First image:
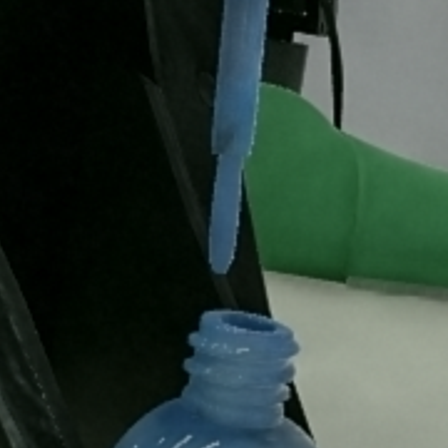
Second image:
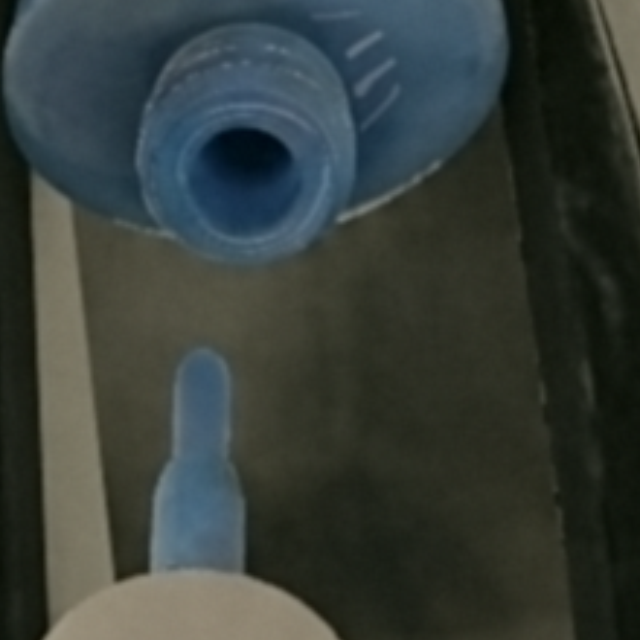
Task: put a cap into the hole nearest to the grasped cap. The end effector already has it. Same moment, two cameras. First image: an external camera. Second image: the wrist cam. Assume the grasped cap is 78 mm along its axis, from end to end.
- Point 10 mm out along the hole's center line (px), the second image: (241, 247)
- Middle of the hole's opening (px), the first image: (248, 323)
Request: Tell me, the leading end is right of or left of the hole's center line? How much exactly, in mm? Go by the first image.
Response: 4 mm left
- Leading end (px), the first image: (219, 272)
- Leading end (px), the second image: (203, 358)
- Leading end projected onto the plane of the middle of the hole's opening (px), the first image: (214, 299)
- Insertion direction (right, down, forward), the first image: [-0.18, 0.92, 0.34]
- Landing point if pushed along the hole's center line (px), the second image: (205, 335)
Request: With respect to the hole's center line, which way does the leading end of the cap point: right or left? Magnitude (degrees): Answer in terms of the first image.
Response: 4 deg right
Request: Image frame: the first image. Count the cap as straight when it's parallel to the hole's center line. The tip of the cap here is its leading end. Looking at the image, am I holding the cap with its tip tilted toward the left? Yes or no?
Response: No
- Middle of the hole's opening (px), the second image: (244, 180)
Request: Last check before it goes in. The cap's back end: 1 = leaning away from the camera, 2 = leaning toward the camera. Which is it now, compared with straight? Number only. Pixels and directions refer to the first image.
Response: 1
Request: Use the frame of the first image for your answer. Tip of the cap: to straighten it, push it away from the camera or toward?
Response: Away
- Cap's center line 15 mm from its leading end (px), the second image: (199, 497)
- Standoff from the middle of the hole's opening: 3 mm
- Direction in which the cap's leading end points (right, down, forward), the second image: [0.04, -0.56, 0.83]
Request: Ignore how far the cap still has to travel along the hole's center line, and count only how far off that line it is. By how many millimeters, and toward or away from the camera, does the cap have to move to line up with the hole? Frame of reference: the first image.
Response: 9 mm toward the camera.
